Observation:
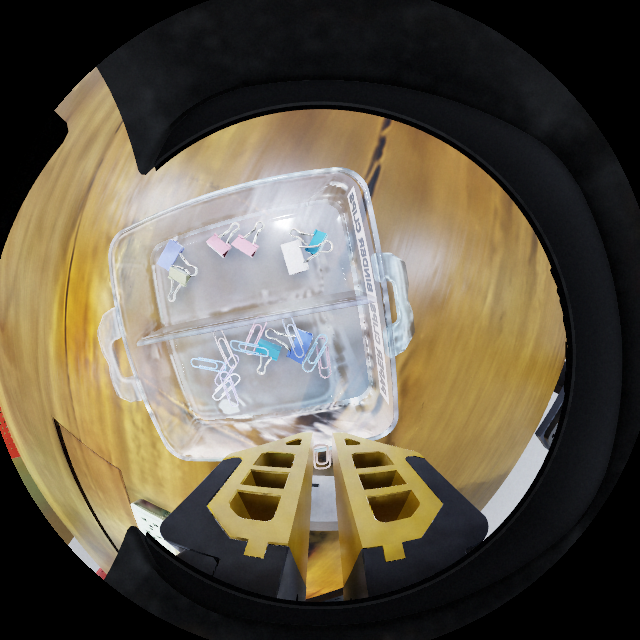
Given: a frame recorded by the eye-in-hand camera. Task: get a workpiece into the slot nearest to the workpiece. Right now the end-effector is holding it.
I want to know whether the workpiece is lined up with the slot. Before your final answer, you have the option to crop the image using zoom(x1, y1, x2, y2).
zoom(280, 430, 380, 530)
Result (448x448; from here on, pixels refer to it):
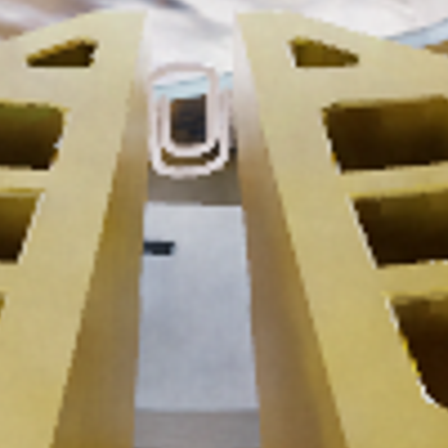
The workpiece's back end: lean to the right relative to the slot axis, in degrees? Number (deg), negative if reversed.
-6
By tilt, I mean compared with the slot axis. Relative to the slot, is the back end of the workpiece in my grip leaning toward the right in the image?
No
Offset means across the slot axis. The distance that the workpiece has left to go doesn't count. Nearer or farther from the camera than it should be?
nearer
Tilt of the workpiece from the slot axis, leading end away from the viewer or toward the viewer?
Away
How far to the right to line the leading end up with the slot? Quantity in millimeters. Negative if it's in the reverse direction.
-3.2
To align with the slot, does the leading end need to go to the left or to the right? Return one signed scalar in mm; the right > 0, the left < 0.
-3.2
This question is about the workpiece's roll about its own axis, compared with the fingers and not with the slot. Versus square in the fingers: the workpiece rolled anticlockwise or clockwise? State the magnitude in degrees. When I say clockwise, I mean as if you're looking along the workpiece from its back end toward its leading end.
Anticlockwise, 6 degrees
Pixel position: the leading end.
[190, 173]
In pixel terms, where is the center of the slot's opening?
[142, 246]
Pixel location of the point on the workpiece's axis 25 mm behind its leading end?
[187, 81]
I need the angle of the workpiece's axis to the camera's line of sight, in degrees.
20 degrees
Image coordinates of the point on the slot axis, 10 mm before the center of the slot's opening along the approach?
[148, 222]
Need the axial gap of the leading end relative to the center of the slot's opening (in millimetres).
32.7 mm
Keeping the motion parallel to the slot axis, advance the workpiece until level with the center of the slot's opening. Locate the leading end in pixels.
[163, 264]
